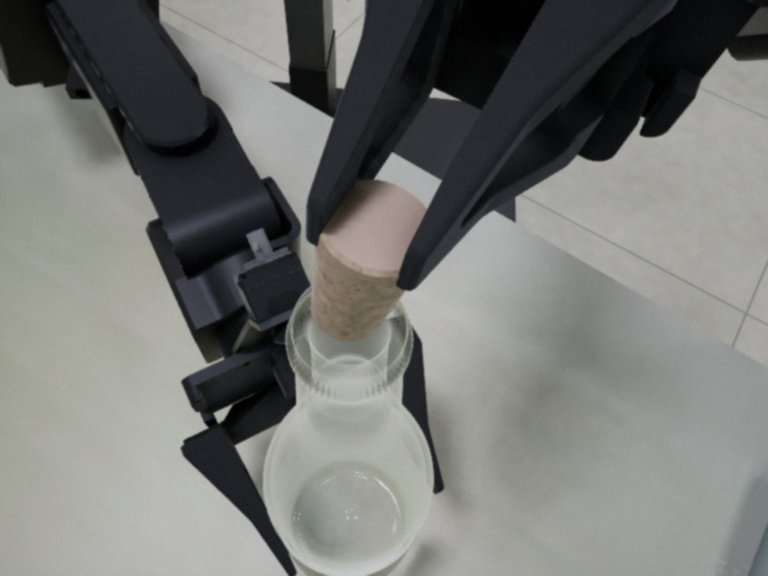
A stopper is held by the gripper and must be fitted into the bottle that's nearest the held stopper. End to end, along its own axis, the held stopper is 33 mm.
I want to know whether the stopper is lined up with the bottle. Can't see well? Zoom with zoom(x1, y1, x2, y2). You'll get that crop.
zoom(260, 150, 500, 390)
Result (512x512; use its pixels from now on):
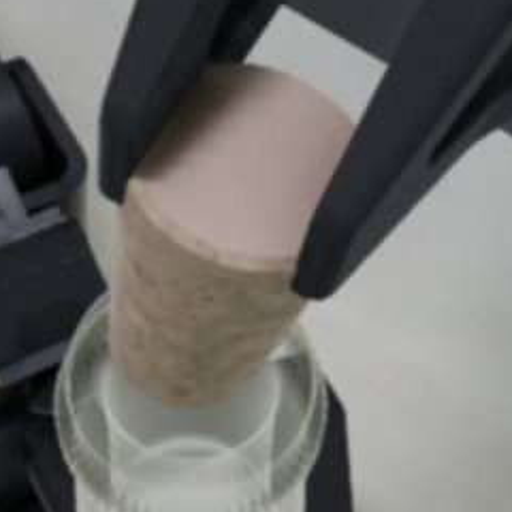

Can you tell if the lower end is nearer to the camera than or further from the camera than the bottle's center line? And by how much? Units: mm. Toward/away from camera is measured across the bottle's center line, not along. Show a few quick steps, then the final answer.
Lower end at (184, 342), bottle at (191, 364)
Gap along the axis ≈ 5.5 mm
Pushed straight in, it lands at (184, 365)
Its miss has a component of 0.6 px nearer to the camera
Scale that way ≈ 8.08 px/mm
Offset = 0.6 / 8.08 = 0.1 mm
Answer: nearer, 0.1 mm

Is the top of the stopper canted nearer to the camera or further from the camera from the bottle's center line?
further

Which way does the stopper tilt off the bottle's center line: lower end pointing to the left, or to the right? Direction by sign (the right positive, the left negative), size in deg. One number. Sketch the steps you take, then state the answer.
Lower end at (184, 342)
30 mm back along its center line: (245, 178)
If it were straight, that would be at (183, 187)
The difference has a component of 61.6 px to the right
At about 11.27 px/mm, that's 61.6 / 11.27 = 5.5 mm
Its top leans asin(5.5 / 30) = 11° that way, so its lower end points to the left
Answer: -11
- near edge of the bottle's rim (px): (191, 457)
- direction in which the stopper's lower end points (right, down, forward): [-0.23, 0.52, 0.82]
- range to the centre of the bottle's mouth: 15.1 cm
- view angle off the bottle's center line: 26°
